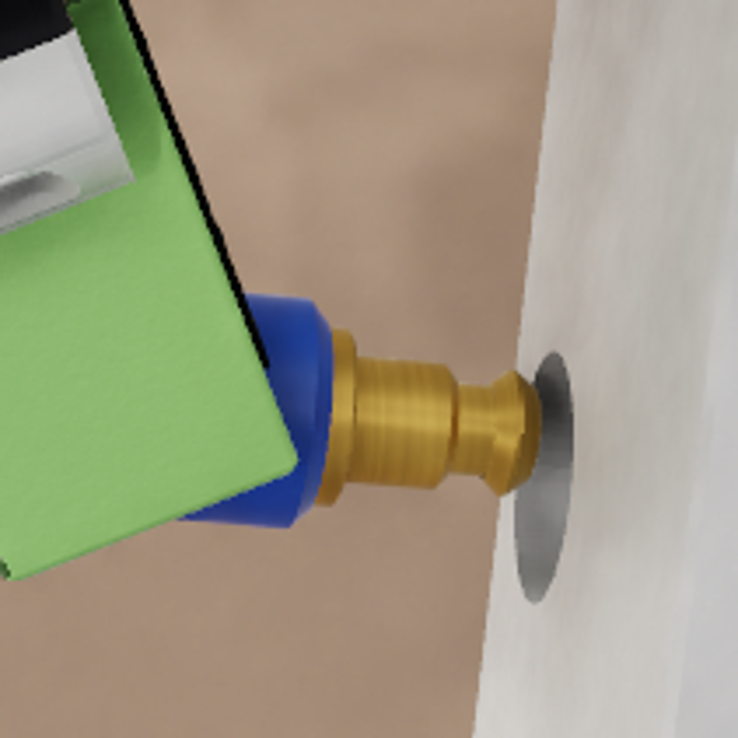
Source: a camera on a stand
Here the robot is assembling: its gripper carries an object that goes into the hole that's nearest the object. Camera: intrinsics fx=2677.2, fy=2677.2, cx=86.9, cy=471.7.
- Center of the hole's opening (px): (542, 477)
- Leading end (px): (530, 435)
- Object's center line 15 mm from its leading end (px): (340, 417)
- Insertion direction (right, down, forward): [1.00, 0.08, 0.05]
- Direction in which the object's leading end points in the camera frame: [0.99, 0.09, 0.08]
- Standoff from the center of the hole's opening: 1.5 mm
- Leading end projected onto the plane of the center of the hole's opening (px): (549, 436)

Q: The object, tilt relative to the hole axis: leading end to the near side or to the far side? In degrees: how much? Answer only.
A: Far side, 1°

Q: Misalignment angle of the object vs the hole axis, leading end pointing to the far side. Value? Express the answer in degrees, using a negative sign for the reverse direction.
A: 1

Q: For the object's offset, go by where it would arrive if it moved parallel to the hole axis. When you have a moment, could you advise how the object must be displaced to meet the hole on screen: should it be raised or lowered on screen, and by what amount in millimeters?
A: Lowered, 3.2 mm

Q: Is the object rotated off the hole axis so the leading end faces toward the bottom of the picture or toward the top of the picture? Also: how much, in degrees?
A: Down, 1°

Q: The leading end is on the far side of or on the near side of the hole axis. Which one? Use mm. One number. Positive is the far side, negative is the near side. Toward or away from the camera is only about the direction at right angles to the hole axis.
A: -1.1
